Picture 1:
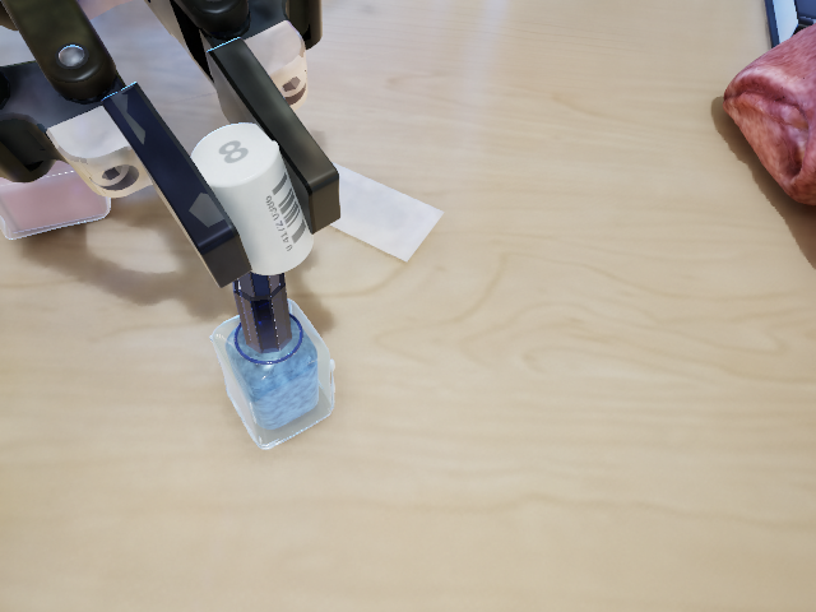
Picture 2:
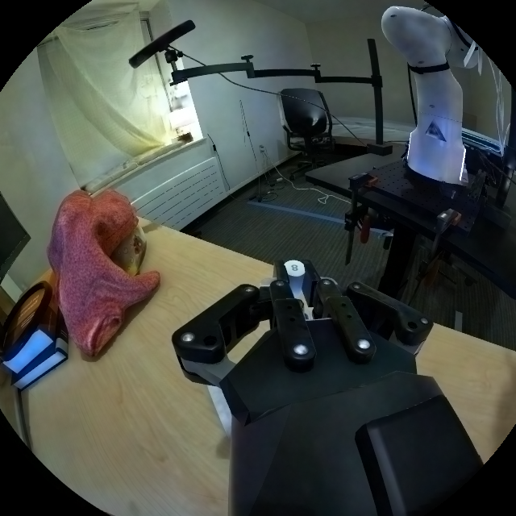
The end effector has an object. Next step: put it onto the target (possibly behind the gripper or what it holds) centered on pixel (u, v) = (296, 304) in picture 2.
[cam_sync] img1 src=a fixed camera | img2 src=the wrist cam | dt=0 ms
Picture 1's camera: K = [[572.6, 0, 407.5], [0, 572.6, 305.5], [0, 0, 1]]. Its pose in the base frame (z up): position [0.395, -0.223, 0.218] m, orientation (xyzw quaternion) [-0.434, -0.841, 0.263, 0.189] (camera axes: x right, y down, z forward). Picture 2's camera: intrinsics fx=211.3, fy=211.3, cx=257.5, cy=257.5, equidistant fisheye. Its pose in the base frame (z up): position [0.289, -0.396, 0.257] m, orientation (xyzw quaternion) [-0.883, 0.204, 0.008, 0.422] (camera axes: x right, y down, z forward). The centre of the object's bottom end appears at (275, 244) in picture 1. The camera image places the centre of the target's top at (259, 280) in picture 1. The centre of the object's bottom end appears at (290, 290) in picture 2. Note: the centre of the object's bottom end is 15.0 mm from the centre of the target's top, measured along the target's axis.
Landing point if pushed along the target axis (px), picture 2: (291, 301)
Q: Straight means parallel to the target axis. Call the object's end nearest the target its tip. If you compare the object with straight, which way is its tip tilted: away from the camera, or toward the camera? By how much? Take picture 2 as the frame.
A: Away from the camera, 2 degrees
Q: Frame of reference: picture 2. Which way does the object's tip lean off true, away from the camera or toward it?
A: Away
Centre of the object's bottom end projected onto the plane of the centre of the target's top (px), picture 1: (281, 285)
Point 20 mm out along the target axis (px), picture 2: (295, 290)
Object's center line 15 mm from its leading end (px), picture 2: (292, 278)
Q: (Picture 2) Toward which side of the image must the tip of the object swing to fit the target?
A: Right
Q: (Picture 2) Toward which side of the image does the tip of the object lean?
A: Left
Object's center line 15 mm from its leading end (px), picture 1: (254, 198)
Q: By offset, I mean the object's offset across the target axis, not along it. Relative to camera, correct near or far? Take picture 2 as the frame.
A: Near
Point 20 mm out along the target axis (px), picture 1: (248, 222)
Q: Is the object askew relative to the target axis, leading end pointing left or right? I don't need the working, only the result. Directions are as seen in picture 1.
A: Right
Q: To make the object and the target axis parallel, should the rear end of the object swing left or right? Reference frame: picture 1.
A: Right
